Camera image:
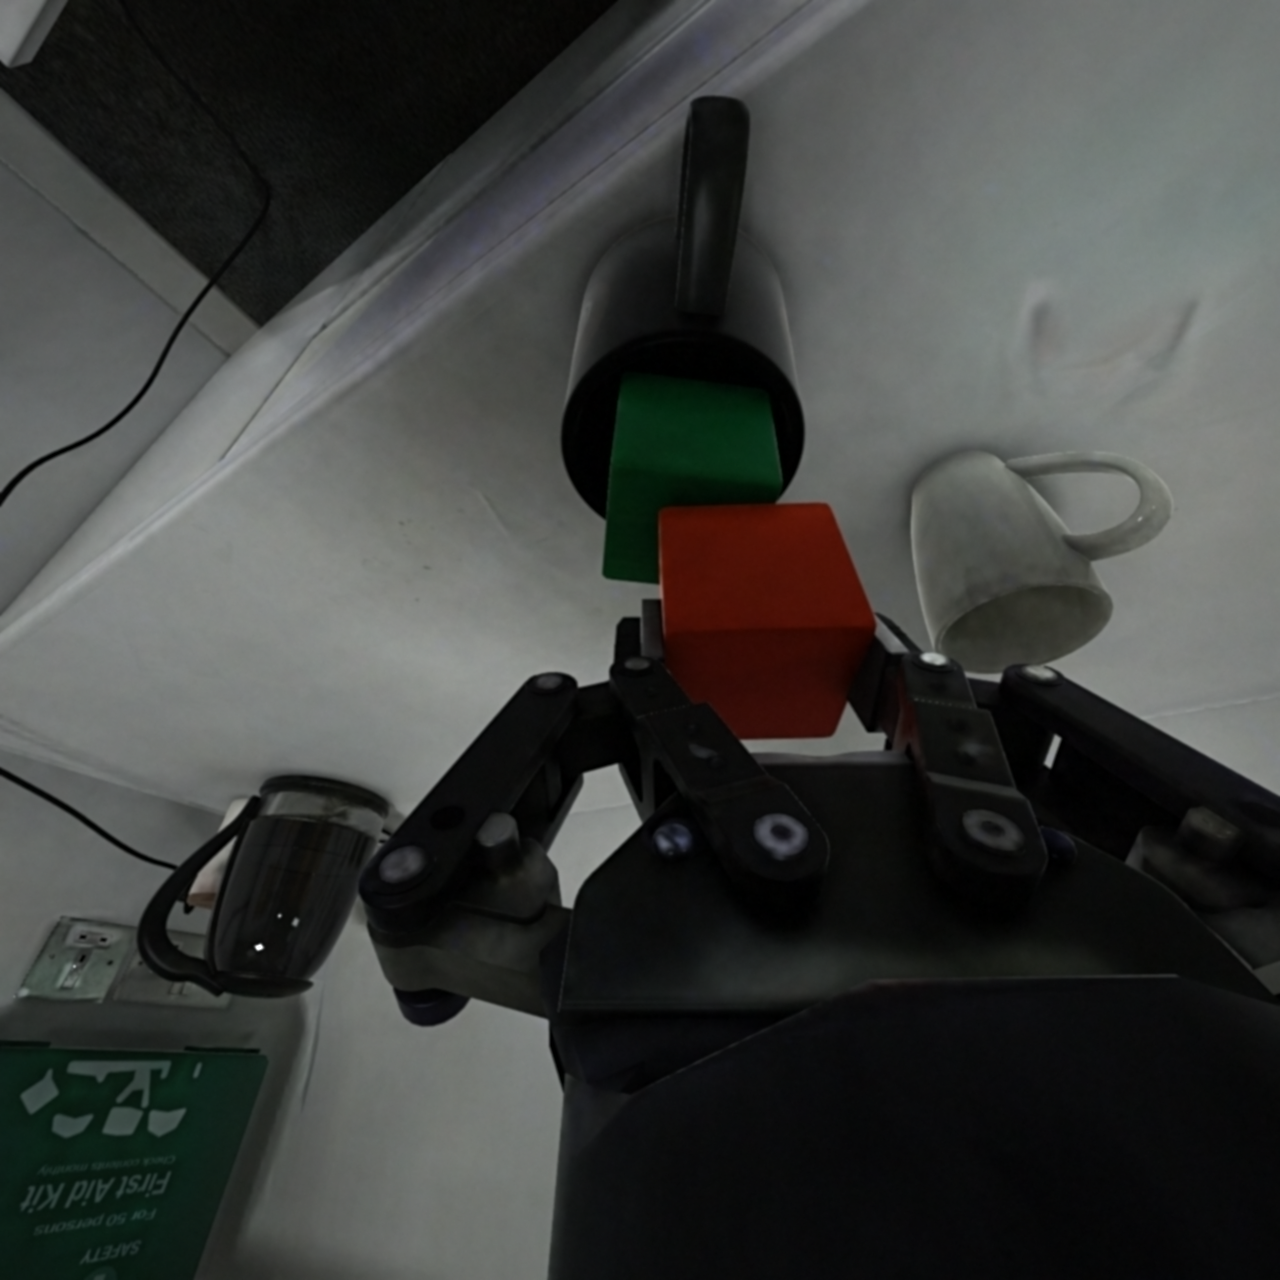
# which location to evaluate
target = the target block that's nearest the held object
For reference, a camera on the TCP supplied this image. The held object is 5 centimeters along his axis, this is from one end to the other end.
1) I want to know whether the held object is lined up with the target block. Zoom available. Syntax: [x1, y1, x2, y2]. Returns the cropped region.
[460, 350, 920, 810]
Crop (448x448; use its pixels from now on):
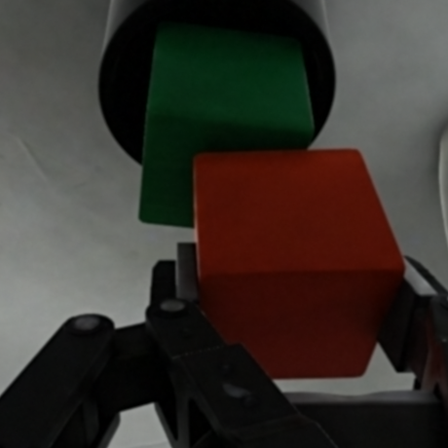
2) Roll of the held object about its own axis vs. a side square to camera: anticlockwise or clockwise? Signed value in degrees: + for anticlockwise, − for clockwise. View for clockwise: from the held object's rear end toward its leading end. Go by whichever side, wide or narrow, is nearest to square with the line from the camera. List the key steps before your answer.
Across its leading end, its midline runs from (194, 214) to (344, 209)
Square to the camera, that would run from (196, 226) to (345, 196)
So it's rolled about 13° clockwise
So: -13
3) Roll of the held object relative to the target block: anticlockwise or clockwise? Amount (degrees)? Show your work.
Across its leading end, its midline runs from (194, 214) to (344, 209)
Matched to the target block, that would run from (195, 205) to (341, 217)
So it's rolled about 9° anticlockwise
So: 9° anticlockwise
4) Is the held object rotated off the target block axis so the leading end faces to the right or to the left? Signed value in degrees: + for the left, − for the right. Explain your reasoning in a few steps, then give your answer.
Leading end at (269, 211)
50 mm back along its center line: (291, 333)
If it were straight, that would be at (278, 344)
The difference has a component of 11.8 px to the right
At about 3.71 px/mm, that's 11.8 / 3.71 = 3.2 mm
Its rear end leans asin(3.2 / 50) = 4° that way, so its leading end points to the left
So: 4
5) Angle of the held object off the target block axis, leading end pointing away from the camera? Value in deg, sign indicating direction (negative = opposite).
6
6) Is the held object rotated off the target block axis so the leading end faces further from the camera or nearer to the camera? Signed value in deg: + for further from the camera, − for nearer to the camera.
6
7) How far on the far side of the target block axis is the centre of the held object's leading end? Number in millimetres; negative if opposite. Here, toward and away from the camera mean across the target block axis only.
10.3
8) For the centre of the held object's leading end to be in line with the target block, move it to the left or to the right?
Left
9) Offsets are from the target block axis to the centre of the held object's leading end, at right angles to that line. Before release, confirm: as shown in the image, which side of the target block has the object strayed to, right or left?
Right
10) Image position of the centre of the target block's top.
(217, 182)
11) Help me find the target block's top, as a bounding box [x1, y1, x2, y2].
[136, 110, 316, 239]
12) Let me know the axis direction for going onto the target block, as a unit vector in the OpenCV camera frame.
[0.05, -0.81, 0.58]
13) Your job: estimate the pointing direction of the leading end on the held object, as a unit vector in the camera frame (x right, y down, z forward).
[0.00, -0.74, 0.67]
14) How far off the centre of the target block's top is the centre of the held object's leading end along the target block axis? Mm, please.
4.3 mm
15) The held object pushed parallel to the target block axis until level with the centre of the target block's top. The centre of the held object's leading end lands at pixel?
(268, 202)
